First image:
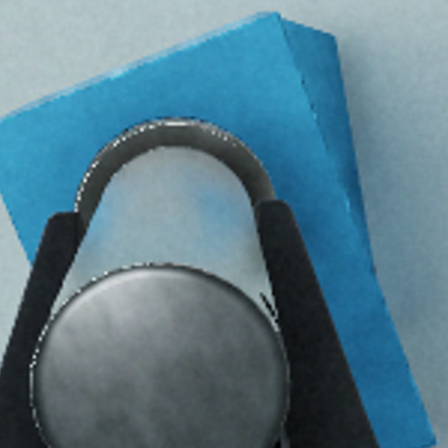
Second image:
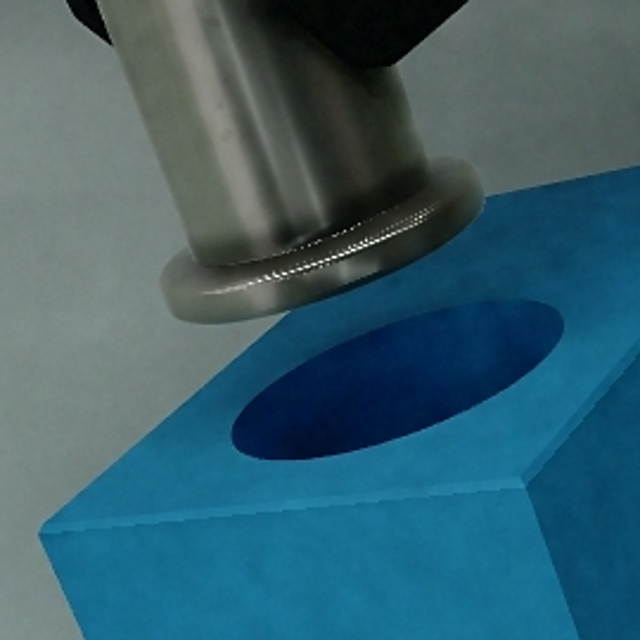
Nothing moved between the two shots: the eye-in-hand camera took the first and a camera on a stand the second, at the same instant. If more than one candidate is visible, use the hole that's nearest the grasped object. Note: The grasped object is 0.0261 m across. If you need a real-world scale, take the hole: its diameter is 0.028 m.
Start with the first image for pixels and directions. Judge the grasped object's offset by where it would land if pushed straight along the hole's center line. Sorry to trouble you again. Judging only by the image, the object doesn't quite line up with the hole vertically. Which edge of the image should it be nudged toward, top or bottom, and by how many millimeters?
Bottom, 2 mm
